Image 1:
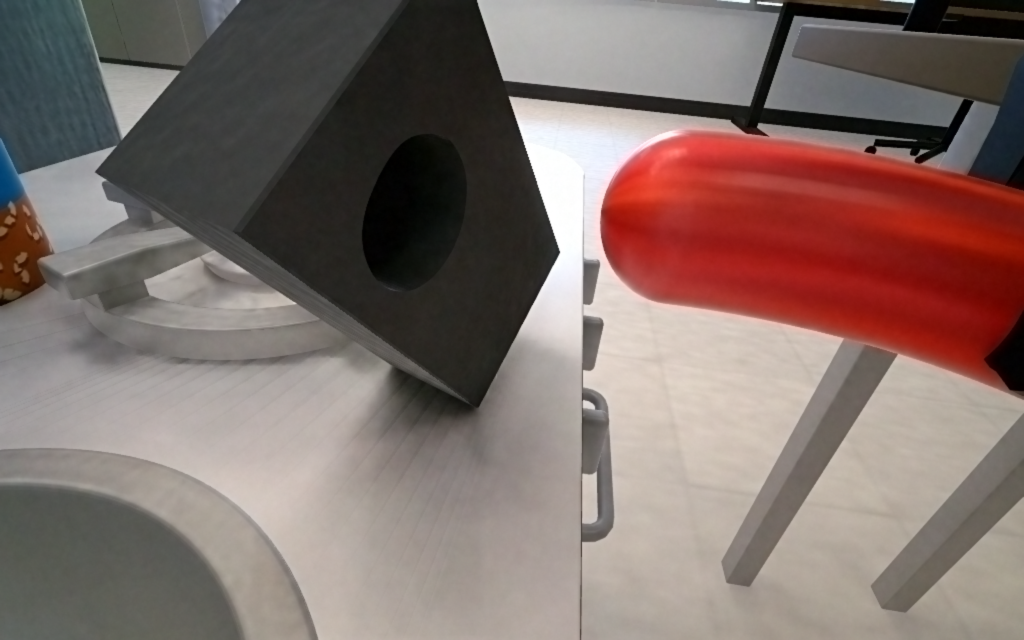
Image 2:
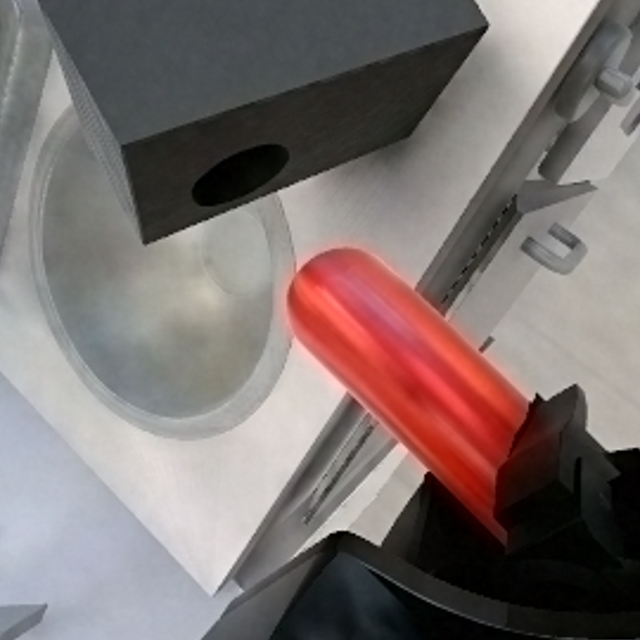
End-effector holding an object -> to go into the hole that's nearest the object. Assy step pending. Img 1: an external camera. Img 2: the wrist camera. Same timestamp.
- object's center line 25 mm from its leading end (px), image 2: [384, 345]
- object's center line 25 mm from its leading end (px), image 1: [767, 245]
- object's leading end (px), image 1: [606, 191]
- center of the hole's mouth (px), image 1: [421, 215]
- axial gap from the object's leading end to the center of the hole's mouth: 29.3 mm

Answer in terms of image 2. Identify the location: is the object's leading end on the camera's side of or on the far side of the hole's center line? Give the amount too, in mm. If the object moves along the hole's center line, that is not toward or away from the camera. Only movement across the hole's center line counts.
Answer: 12.7 mm to the camera's side

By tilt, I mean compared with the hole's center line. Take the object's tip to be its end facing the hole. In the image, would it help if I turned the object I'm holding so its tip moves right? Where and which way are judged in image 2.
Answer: Yes

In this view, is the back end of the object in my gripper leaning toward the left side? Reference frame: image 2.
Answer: No
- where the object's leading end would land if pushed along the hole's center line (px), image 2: [240, 153]
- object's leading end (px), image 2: [304, 265]
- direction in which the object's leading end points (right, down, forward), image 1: [-0.92, -0.36, 0.14]
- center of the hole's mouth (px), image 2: [241, 176]
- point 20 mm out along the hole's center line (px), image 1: [519, 247]
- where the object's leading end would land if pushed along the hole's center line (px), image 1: [453, 152]
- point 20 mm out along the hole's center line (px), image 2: [280, 245]

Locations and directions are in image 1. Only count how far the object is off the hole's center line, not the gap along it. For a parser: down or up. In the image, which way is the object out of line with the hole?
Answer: up
